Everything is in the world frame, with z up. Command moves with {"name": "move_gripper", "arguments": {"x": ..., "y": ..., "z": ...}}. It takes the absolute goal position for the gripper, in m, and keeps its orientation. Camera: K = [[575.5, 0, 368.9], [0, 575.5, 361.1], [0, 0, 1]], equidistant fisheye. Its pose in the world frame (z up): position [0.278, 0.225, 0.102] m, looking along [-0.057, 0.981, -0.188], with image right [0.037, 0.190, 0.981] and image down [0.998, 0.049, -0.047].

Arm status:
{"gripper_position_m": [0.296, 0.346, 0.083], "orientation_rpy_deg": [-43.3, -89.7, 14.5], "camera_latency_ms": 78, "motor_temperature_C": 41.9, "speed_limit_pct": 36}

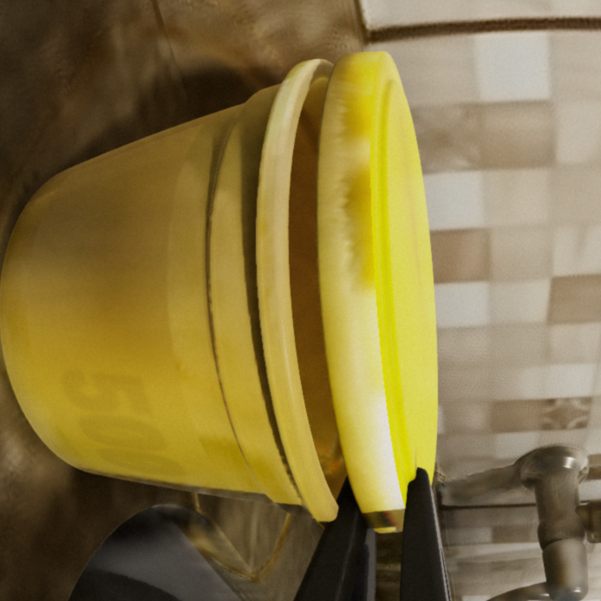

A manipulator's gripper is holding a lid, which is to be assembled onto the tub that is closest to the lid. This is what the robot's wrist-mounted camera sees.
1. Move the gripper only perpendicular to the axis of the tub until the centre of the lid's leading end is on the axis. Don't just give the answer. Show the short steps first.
Now at [0.296, 0.346, 0.083]
Move by [0.002, -0.005, 0.000]
x: 0.296 + 0.002 = 0.298
y: 0.346 - 0.005 = 0.341
z: 0.083 + 0.000 = 0.083
Final answer: {"name": "move_gripper", "arguments": {"x": 0.298, "y": 0.341, "z": 0.083}}
